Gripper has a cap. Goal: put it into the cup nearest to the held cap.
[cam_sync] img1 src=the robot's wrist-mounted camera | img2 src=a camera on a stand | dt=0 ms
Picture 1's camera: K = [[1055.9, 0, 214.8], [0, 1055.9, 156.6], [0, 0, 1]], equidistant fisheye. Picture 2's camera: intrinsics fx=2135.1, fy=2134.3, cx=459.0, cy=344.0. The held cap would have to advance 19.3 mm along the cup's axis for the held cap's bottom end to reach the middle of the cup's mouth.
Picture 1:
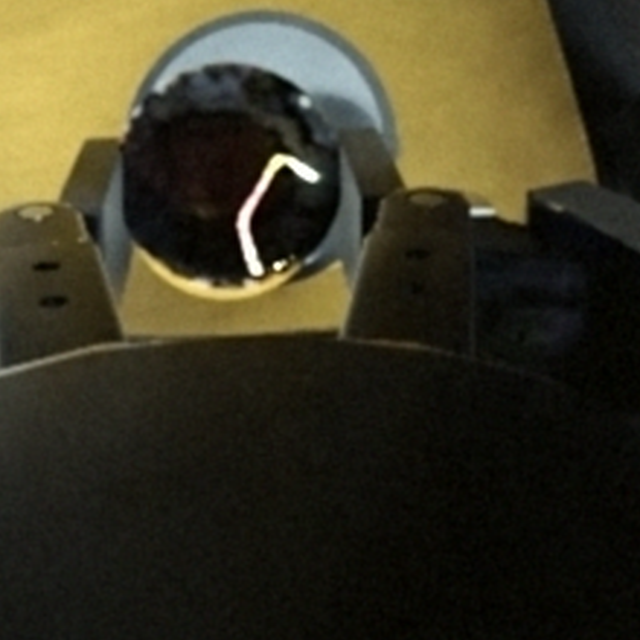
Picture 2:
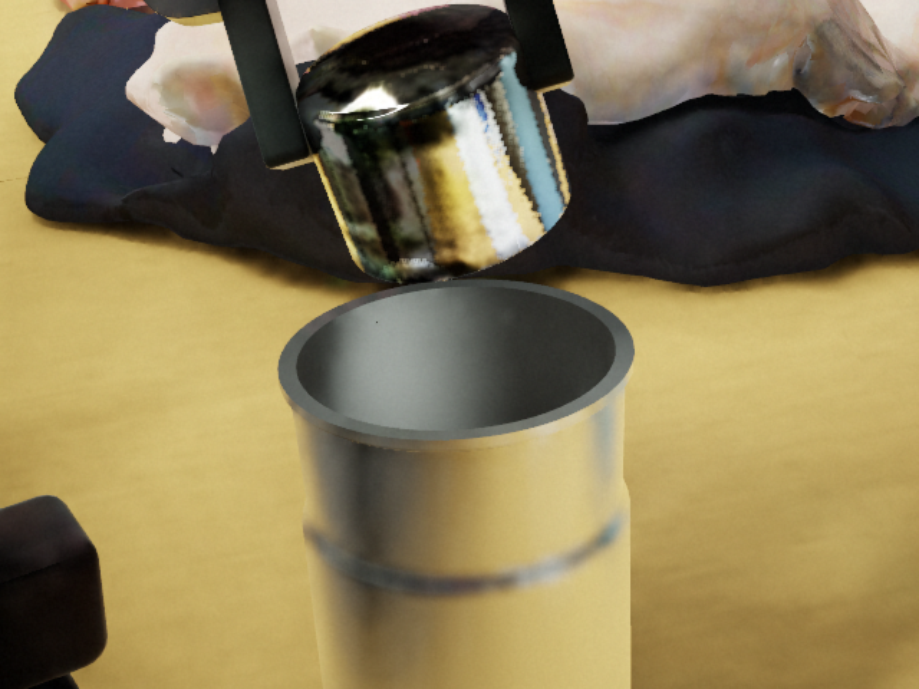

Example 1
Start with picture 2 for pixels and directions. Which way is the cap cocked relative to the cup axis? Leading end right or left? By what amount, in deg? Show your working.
Leading end at (461, 220)
30 mm back along its center line: (403, 58)
If it were straight, that would be at (450, 43)
The difference has a component of 47.5 px left
At about 6.41 px/mm, that's 47.5 / 6.41 = 7.4 mm
Its back end leans asin(7.4 / 30) = 14° that way, so its leading end points right
Answer: right, 14 deg

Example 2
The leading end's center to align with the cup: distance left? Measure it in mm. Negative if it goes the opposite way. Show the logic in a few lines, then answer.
Leading end at (461, 220), cup at (455, 358)
Gap along the axis ≈ 19.3 mm
Pushed straight in, it lands at (468, 327)
Its miss has a component of 14.2 px right
Scale that way ≈ 6.09 px/mm
Offset = 14.2 / 6.09 = 2.3 mm
Answer: 2.3

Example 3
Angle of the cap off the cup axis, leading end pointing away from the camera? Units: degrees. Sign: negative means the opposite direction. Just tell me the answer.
5

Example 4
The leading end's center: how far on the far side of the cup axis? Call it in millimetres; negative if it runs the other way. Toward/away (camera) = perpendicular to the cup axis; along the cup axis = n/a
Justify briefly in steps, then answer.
Picture 2: leading end at (461, 220), cup at (455, 358)
Picture 1: leading end at (225, 199), cup at (258, 147)
Let g be the gap along the axis, d the offset away from picture 2's camera, and s the offset to the right in picture 2
s ≈ 2.3 mm
In picture 2 it looks 22.5 mm out along the axis: 0.89 g + 0.45 d = 22.5
In picture 1 it looks 11.4 mm across the axis (down is positive): 0.9 d + 0.44 s = 11.4
Solving: g = 19.4 mm, d = 11.5 mm
Answer: 11.5
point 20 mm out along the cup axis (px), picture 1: (237, 137)
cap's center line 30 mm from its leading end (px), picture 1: (230, 174)
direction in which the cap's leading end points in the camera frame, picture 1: [-0.02, 0.17, 0.99]
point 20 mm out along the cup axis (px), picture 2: (448, 245)
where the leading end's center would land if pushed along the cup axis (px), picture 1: (245, 203)
